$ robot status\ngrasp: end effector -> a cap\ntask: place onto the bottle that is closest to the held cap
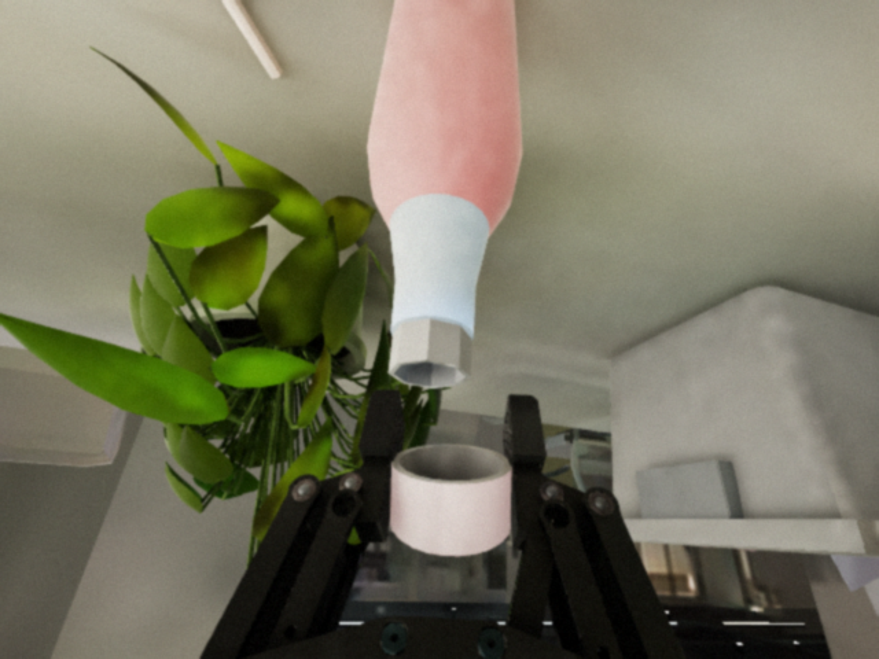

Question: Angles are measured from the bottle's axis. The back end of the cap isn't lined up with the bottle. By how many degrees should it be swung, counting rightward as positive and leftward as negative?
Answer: -2°
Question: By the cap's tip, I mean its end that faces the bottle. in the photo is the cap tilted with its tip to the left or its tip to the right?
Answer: left
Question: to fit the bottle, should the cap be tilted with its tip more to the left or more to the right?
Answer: right
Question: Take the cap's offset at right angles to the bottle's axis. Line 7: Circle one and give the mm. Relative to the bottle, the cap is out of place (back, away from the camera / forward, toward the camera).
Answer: Forward, toward the camera, 9.1 mm
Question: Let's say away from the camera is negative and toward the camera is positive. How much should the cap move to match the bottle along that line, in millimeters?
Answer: -9.1 mm
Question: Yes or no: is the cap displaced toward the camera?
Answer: Yes
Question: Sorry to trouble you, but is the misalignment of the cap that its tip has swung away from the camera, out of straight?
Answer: No
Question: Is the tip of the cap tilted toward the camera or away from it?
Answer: toward
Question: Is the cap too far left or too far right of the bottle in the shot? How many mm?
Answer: Right, 7.3 mm
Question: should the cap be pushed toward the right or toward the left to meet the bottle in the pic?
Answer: toward the left
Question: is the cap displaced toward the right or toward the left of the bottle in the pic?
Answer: toward the right
